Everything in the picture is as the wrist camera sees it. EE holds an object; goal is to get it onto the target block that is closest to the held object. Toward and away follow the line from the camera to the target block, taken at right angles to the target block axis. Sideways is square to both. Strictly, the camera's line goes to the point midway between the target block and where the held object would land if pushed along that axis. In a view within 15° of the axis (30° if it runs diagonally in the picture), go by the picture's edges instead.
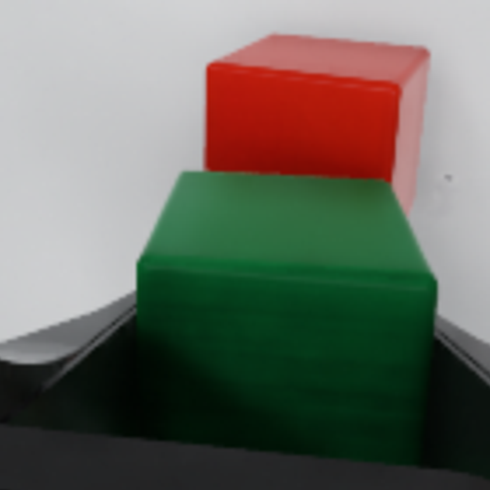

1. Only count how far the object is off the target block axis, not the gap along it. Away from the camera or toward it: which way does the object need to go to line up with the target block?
toward

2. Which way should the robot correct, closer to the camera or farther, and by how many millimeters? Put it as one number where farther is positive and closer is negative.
-16.5 mm

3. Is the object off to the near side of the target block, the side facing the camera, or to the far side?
far

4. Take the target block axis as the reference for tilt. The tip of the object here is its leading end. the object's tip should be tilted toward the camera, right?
yes

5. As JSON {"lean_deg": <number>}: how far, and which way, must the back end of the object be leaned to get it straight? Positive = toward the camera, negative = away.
{"lean_deg": -15}

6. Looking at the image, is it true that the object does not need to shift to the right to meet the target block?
Yes

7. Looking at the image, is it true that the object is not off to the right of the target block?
No

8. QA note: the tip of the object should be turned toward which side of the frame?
Right

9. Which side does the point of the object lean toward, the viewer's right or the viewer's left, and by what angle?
The viewer's left, 14°
